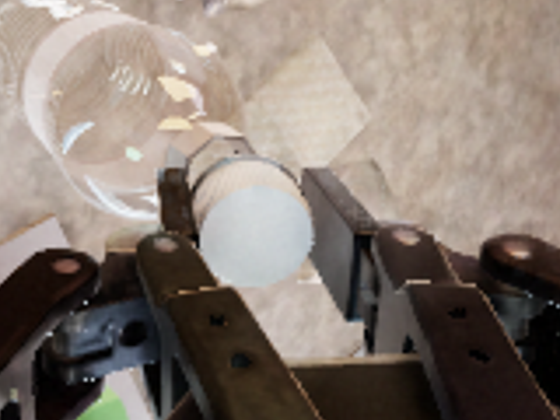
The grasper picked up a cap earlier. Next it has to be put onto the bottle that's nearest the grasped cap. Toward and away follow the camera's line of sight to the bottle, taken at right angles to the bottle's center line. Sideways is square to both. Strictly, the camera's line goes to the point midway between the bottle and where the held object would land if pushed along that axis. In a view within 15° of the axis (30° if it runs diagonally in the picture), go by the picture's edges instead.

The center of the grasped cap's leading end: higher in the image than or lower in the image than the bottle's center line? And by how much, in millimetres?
lower, 3.0 mm
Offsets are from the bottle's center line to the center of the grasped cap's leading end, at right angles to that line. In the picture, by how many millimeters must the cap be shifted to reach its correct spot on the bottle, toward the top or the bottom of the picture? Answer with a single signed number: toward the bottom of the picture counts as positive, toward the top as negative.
-3.0 mm
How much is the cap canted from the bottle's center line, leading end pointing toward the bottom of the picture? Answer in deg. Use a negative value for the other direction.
-15
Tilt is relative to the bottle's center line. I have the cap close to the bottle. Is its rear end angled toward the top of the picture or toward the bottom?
Bottom
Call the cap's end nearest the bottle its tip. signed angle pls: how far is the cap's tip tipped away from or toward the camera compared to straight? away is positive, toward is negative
+15°
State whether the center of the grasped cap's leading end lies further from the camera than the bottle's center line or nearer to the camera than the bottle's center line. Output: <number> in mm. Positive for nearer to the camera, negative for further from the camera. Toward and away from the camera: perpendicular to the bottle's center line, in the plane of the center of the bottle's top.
-5.7
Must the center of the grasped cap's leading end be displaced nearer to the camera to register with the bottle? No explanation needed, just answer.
yes
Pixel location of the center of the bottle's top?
(221, 176)
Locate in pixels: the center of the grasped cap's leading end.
(244, 207)
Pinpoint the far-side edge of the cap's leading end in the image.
(284, 242)
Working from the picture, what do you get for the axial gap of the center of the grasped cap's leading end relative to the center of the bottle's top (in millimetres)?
8.2 mm
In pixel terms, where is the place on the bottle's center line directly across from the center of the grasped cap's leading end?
(237, 187)
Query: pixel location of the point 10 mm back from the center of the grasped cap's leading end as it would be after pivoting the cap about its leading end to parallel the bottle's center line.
(265, 224)
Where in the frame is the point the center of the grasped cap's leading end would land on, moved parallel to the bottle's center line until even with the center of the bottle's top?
(228, 195)
